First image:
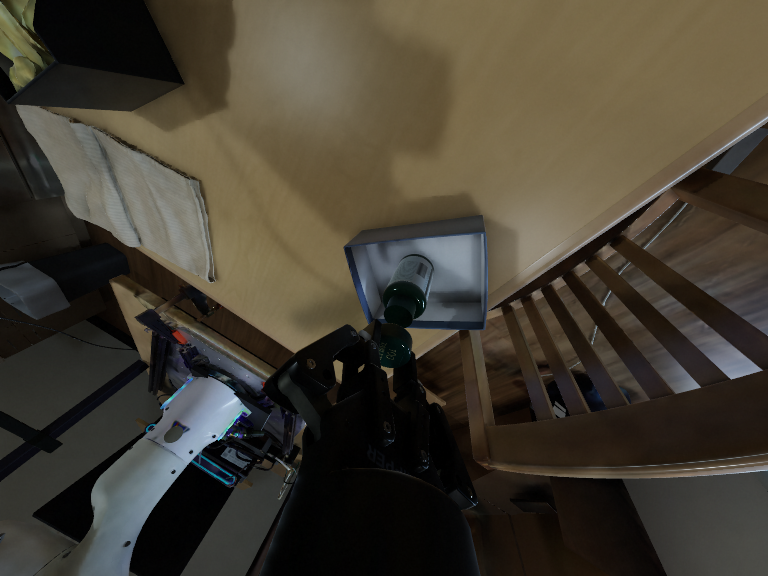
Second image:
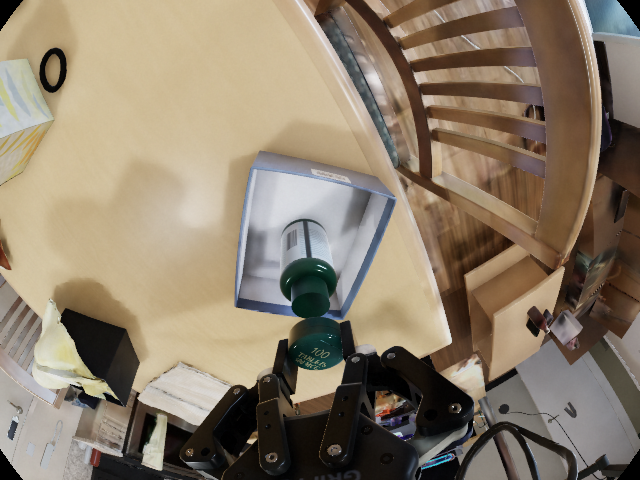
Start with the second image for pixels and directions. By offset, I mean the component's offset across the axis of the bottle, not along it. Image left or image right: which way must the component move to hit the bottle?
Image left

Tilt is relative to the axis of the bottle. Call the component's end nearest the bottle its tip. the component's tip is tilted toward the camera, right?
no

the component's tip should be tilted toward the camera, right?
yes

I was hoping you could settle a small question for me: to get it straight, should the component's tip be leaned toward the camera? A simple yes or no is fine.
Yes
